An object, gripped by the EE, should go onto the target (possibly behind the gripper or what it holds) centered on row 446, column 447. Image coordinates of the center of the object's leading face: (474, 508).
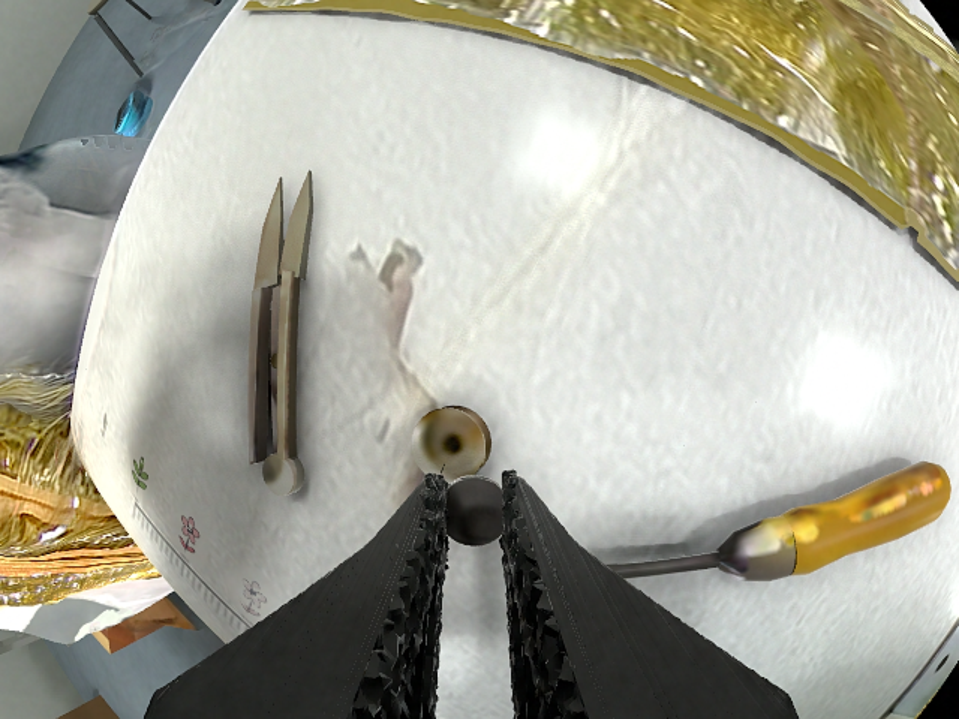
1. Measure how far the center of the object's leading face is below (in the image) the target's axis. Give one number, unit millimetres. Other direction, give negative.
+10
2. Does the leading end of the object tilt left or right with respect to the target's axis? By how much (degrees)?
left, 14 deg
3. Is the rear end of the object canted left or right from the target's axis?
right
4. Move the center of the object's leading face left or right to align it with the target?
left
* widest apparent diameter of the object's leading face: 70 px
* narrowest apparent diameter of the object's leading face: 66 px
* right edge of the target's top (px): (485, 448)
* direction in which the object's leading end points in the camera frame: [0.00, 0.09, 1.00]
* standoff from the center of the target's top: 25 mm
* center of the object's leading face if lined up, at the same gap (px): (415, 465)
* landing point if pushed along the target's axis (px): (496, 481)
